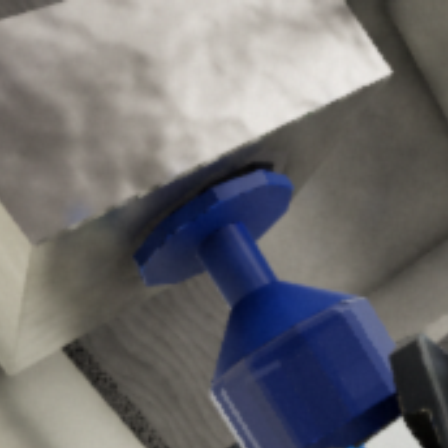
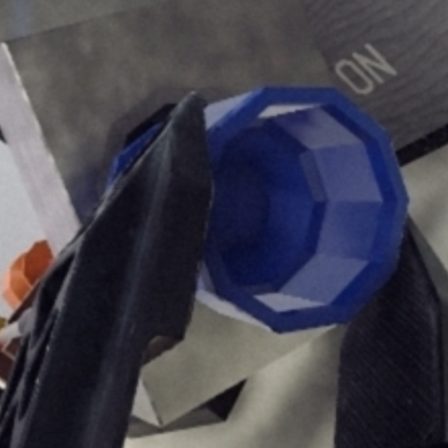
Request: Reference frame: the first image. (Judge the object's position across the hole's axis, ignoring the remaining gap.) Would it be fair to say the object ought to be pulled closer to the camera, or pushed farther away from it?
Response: pushed

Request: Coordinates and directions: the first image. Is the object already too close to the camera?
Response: Yes

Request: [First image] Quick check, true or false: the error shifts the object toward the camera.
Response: True

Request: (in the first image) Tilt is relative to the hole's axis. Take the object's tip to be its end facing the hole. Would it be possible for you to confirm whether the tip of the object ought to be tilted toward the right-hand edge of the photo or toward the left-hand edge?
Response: It ought to be tilted toward the left-hand edge.

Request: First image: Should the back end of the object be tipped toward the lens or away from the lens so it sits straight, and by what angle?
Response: Away from the lens, 5.1°
